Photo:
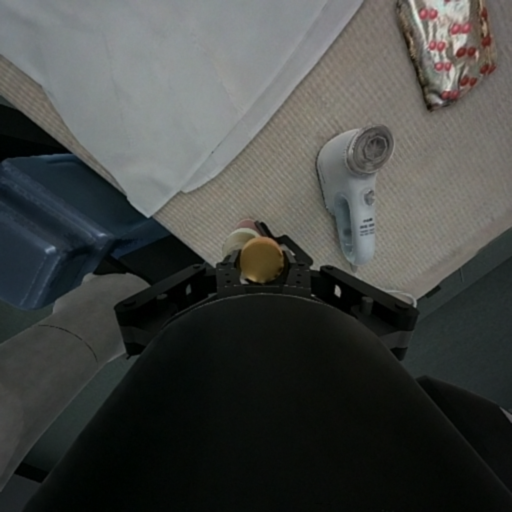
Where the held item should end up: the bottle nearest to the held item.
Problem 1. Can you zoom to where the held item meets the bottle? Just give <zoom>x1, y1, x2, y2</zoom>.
<zoom>190, 170, 340, 320</zoom>
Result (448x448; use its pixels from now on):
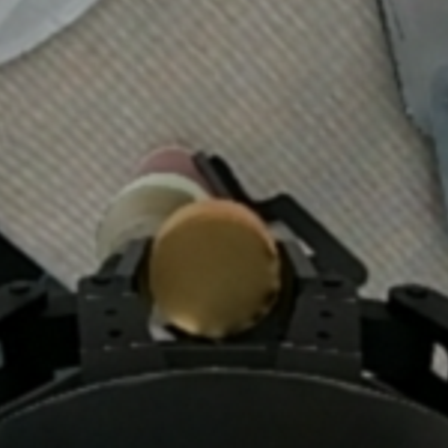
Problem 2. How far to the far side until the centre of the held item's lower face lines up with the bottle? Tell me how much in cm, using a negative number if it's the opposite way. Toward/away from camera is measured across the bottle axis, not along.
1.5
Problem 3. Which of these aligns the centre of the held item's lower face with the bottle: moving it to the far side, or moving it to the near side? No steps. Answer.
far side
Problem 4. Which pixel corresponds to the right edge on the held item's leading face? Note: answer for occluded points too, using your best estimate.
(274, 266)
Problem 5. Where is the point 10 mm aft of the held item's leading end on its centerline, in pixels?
(214, 268)
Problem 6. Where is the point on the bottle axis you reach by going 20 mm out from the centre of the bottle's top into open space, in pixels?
(143, 307)
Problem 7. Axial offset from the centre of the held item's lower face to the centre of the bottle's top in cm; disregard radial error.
Hard to tell at this size: probably 0.2 to 2.1 cm. A closer look would help.
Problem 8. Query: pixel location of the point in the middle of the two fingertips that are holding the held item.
(214, 274)
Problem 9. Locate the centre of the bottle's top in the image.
(150, 283)
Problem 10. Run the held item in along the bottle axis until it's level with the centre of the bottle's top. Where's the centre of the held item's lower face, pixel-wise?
(213, 252)
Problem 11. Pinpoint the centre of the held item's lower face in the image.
(213, 258)
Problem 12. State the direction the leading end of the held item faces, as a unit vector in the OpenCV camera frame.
[0.02, -0.31, 0.95]
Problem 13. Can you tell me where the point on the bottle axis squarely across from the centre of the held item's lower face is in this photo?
(148, 290)
